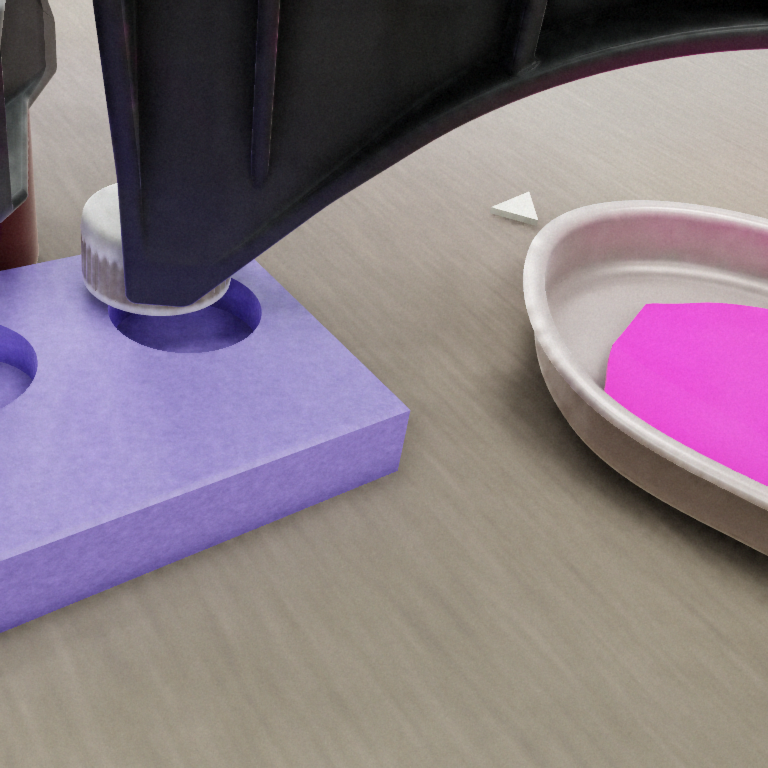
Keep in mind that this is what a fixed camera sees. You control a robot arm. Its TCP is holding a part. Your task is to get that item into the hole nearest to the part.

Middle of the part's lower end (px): (157, 275)
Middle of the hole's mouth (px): (186, 307)
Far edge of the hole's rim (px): (185, 267)
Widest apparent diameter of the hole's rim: 154 px
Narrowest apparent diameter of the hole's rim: 85 px
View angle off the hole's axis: 55.8 degrees
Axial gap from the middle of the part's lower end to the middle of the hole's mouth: 2.3 mm
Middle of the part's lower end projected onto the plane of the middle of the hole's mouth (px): (157, 284)
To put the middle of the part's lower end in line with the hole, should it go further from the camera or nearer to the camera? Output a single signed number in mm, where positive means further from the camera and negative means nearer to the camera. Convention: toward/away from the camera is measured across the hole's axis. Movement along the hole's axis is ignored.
-8.6
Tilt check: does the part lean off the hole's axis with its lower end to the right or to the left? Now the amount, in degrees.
0.9 degrees left
